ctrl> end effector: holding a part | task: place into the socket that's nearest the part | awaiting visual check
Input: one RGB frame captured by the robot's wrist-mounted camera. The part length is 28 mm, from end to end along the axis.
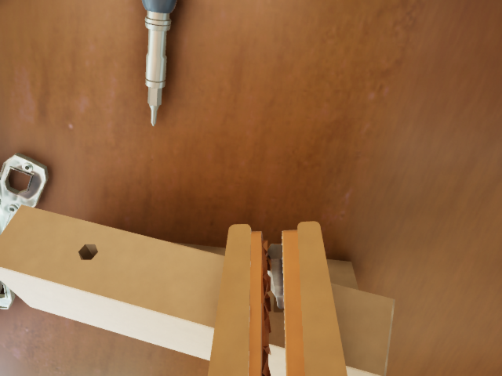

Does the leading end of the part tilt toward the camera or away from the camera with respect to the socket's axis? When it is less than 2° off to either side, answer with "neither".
neither

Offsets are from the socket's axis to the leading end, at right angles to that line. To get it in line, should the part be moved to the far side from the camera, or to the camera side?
To the far side from the camera, 2.9 mm.

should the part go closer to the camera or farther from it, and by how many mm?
farther from the camera, 2.9 mm

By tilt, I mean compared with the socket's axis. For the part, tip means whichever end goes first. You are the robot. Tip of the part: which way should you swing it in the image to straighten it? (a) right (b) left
b

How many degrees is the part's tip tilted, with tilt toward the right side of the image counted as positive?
4°
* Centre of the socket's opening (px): (279, 303)
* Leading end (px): (281, 305)
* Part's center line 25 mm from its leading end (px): (276, 258)
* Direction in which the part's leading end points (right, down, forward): [0.09, 0.59, 0.80]
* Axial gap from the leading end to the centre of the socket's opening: 6.0 mm
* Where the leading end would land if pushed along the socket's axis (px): (281, 314)
